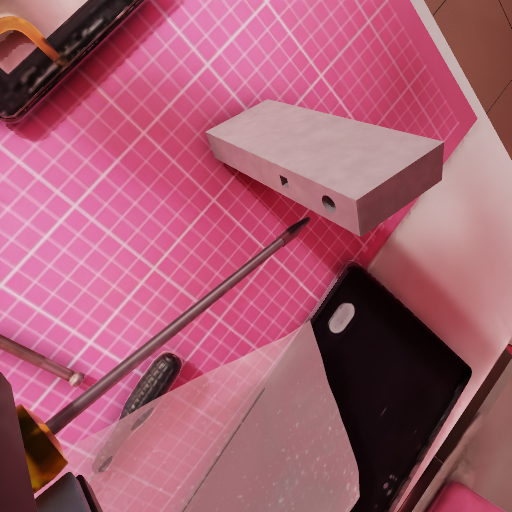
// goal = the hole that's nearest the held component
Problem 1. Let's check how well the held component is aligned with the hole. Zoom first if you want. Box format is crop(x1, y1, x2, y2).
crop(240, 160, 380, 300)
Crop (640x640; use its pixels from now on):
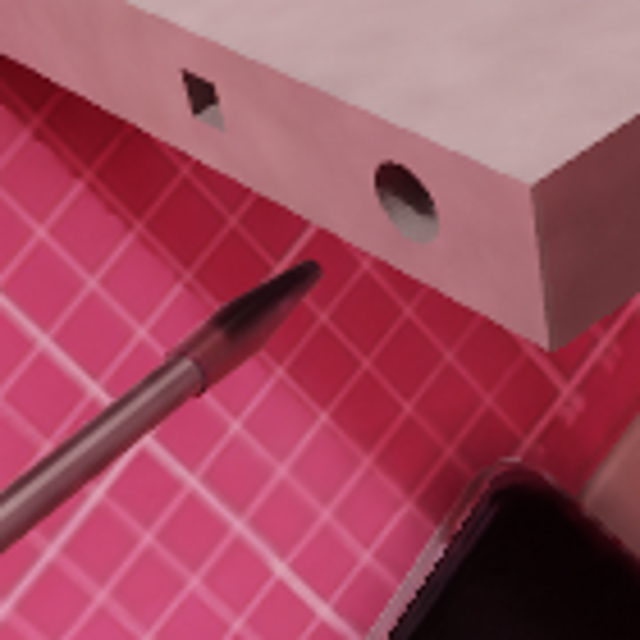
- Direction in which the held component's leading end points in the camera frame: [0.63, -0.51, 0.58]
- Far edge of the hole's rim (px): x=387, y=215
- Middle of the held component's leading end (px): x=312, y=269
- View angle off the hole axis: 61 deg
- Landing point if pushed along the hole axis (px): x=407, y=207
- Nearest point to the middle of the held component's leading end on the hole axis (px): x=310, y=265
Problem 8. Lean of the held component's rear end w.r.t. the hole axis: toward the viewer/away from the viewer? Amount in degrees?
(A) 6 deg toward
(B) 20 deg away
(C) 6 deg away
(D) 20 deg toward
D
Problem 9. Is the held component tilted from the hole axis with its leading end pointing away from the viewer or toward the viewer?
Away
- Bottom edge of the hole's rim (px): x=432, y=242
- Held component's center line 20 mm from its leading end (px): x=155, y=398
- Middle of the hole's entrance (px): x=406, y=203
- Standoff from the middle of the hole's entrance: 10 mm
